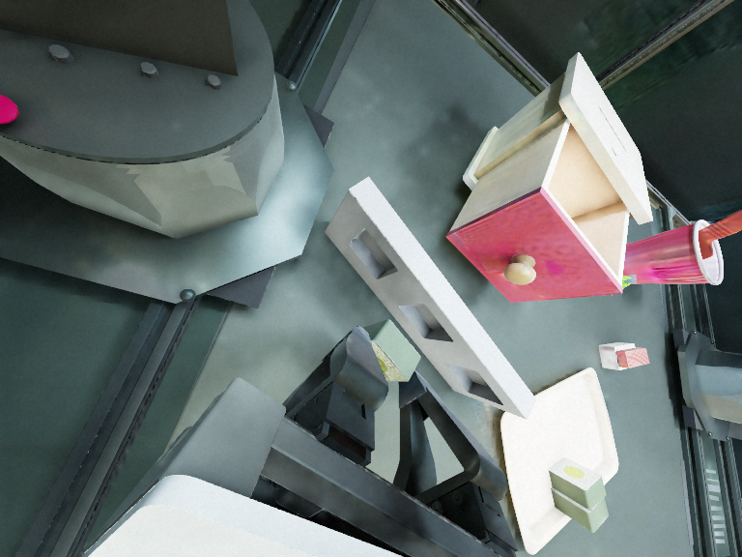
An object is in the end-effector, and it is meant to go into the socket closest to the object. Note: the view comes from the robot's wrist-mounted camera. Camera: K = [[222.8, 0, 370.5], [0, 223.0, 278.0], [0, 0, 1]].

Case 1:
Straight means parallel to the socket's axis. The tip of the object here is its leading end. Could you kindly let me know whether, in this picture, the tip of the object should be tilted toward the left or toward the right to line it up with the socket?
The tip should be tilted toward the right.
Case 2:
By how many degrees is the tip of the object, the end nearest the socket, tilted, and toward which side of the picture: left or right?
7° to the left
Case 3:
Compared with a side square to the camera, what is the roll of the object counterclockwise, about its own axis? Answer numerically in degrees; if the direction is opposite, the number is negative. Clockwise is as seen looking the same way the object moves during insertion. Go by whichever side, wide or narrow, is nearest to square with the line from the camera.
-26
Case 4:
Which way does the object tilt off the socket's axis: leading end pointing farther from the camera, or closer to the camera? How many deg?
14 degrees farther
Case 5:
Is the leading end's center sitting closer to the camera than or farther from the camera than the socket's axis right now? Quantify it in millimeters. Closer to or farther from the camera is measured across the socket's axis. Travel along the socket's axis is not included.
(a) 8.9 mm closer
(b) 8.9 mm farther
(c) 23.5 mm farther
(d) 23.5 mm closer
a
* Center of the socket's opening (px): [424, 322]
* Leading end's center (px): [390, 341]
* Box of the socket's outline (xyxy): [397, 303, 454, 342]
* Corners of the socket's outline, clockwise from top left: [397, 306], [424, 303], [454, 342], [424, 338]
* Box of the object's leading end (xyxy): [361, 318, 422, 360]
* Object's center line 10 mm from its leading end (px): [383, 351]
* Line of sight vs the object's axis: 60 degrees
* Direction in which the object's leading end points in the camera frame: [0.55, -0.55, 0.63]
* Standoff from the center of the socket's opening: 34.7 mm
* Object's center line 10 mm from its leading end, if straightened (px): [381, 351]
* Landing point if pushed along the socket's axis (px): [416, 310]
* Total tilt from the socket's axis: 15 degrees
